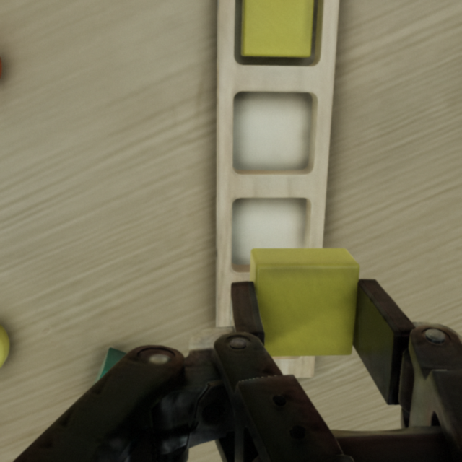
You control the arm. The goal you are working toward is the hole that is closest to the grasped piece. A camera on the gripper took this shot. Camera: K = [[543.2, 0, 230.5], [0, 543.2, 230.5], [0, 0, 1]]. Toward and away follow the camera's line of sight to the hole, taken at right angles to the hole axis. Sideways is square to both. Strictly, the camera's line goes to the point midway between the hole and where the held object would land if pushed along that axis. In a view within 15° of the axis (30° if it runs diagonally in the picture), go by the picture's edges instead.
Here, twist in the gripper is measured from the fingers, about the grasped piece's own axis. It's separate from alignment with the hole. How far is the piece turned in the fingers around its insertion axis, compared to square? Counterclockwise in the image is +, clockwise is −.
-2°

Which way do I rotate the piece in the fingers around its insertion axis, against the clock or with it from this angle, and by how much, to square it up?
Against the clock, 2°

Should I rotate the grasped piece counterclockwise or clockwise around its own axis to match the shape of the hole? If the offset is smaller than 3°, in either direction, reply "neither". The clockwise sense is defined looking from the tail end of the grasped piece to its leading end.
neither

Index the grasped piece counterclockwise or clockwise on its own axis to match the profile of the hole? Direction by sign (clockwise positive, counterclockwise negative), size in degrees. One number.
0

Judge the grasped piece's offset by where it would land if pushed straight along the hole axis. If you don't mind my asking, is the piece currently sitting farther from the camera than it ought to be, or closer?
closer

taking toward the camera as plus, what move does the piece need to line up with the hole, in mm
-10.9 mm

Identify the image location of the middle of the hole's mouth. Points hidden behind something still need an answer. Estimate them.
[270, 235]

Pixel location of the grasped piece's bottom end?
[296, 291]

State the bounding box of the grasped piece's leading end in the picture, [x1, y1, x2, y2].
[247, 247, 346, 333]

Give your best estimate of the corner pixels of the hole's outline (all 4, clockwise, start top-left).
[232, 197], [312, 197], [307, 271], [230, 272]

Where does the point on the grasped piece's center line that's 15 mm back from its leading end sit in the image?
[304, 310]

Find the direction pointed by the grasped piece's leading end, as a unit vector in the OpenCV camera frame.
[-0.07, -0.28, 0.96]

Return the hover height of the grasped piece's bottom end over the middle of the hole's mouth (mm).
91.6 mm

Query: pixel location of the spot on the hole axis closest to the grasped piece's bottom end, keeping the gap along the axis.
[310, 316]

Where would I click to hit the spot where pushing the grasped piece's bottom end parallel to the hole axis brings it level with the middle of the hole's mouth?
[260, 217]
